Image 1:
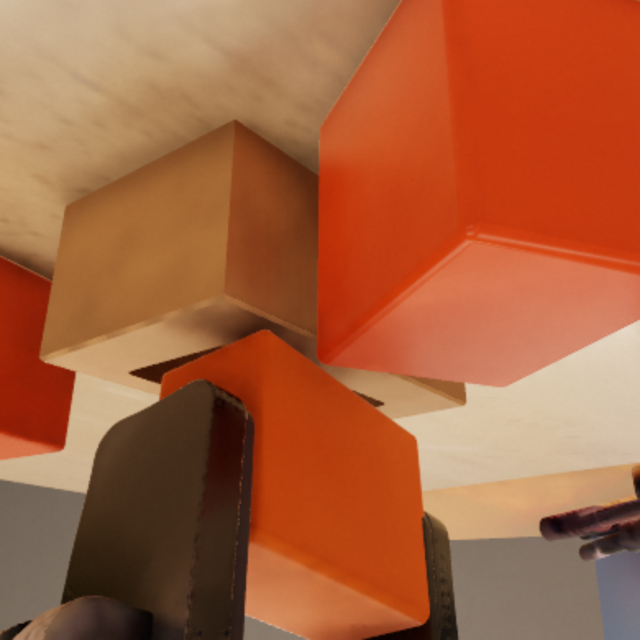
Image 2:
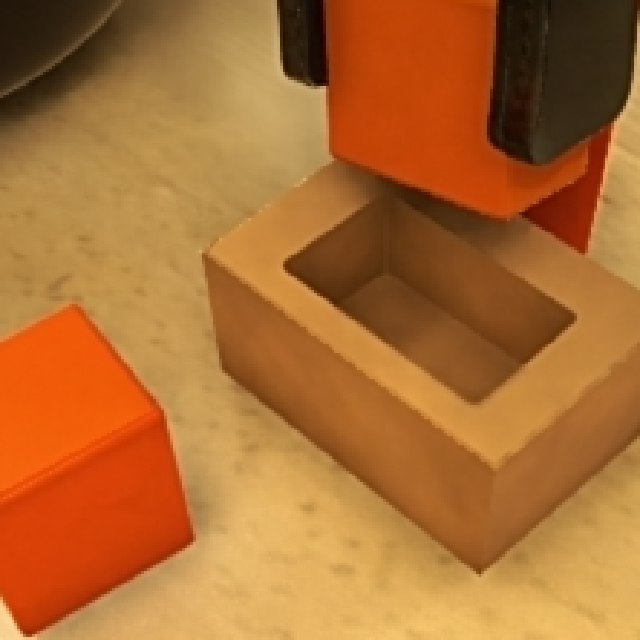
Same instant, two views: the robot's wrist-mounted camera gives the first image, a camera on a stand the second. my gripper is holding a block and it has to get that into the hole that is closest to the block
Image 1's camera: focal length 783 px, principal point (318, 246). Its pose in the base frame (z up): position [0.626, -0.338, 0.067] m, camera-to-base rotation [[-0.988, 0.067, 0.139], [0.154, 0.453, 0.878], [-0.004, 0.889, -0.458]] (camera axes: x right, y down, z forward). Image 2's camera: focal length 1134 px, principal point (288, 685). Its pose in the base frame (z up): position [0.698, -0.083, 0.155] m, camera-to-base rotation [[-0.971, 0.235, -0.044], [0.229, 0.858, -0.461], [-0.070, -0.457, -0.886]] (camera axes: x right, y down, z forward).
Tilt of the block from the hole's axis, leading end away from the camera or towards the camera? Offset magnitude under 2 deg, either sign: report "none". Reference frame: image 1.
away

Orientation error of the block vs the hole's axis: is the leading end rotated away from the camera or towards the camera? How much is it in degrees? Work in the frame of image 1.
15 deg away

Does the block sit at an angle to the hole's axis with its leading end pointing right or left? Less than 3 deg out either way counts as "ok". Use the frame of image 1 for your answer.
ok

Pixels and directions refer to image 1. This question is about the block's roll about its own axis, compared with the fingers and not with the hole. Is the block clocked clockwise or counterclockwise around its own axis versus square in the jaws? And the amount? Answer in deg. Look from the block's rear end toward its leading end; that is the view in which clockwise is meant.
1 deg clockwise

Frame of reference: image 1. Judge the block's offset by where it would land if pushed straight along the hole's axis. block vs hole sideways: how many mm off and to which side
5.3 mm, right

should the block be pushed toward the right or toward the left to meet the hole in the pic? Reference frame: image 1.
toward the left

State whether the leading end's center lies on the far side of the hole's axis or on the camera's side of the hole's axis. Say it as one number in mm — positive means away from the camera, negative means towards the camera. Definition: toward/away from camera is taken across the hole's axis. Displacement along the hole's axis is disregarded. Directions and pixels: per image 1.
-17.8

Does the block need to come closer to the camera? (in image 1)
No.

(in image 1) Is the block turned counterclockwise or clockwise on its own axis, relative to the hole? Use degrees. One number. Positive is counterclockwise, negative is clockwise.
0
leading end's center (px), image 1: (297, 405)
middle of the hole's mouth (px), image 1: (264, 389)
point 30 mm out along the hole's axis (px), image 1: (258, 579)
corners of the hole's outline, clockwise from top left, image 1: (124, 373), (229, 341), (389, 404), (290, 425)
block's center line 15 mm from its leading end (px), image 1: (294, 503)
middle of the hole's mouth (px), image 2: (426, 291)
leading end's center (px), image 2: (453, 167)
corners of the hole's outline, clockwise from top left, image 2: (278, 265), (384, 189), (583, 318), (474, 407)
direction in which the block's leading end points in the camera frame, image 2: [0.10, 0.67, 0.74]
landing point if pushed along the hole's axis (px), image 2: (450, 208)
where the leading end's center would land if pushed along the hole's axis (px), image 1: (298, 356)
